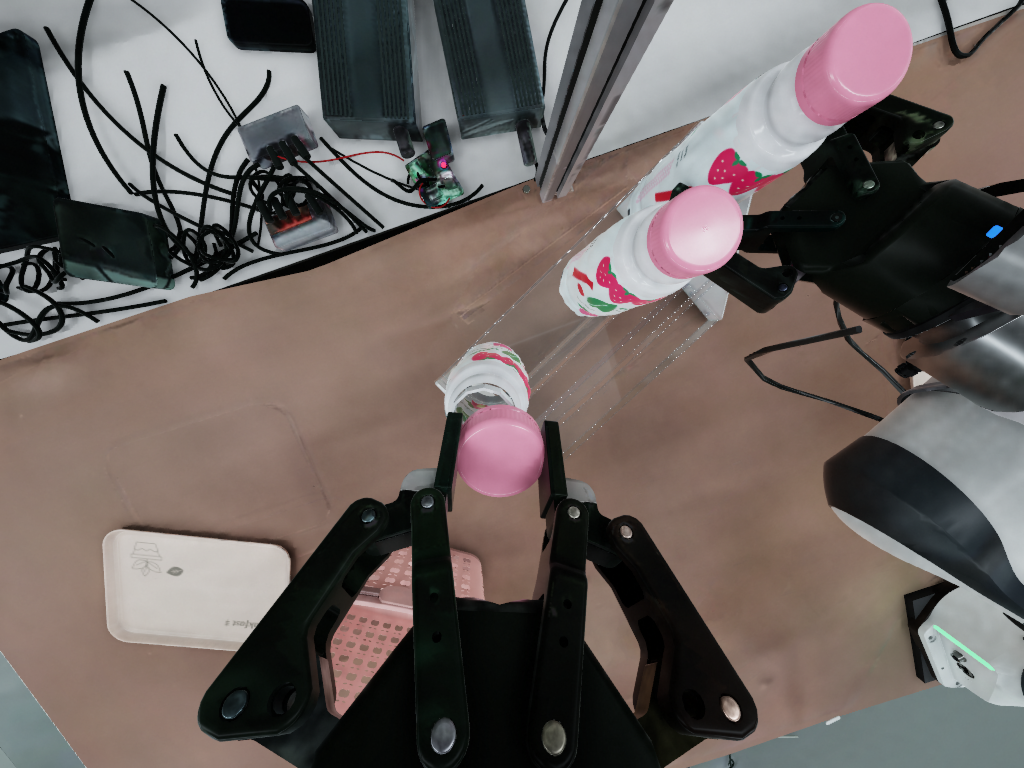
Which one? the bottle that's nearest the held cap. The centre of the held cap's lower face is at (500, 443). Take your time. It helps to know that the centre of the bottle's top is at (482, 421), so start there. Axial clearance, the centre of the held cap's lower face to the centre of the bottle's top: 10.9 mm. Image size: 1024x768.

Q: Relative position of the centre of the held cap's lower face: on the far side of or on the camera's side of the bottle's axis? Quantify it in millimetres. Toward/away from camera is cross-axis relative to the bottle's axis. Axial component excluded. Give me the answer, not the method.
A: Far side, 7.0 mm
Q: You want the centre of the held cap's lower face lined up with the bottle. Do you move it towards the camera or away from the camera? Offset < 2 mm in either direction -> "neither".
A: Towards
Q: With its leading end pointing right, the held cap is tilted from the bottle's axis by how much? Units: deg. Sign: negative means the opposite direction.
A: -1.6
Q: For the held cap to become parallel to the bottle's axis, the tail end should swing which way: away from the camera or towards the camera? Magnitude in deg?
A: Towards, 9.9°
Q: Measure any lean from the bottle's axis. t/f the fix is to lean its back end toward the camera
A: true
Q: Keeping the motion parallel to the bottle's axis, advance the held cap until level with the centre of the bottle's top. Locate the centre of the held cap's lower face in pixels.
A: (500, 435)
